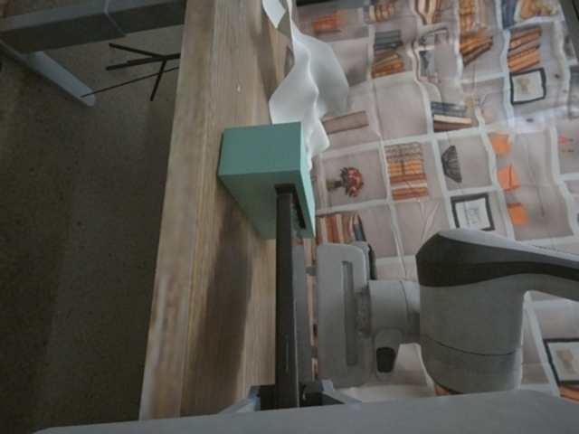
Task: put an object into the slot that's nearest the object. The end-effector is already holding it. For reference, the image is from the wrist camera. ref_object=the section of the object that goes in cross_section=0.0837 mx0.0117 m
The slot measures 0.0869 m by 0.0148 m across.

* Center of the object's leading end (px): (292, 220)
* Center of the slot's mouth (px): (292, 210)
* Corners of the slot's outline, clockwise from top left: (274, 187), (294, 185), (306, 228), (291, 228)
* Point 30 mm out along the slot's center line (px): (292, 243)
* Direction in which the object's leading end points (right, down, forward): [-0.02, -0.79, 0.61]
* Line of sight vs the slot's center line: 66 degrees
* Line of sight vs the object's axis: 53 degrees
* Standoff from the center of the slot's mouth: 10.8 mm
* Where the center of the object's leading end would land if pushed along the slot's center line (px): (292, 209)
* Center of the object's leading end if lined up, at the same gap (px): (292, 222)
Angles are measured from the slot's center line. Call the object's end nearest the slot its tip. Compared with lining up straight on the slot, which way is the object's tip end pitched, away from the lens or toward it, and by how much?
Away from the lens, 15°
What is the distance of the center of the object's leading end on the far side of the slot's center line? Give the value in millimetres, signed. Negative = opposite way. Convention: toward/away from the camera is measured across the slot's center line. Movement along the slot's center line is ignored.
-3.0
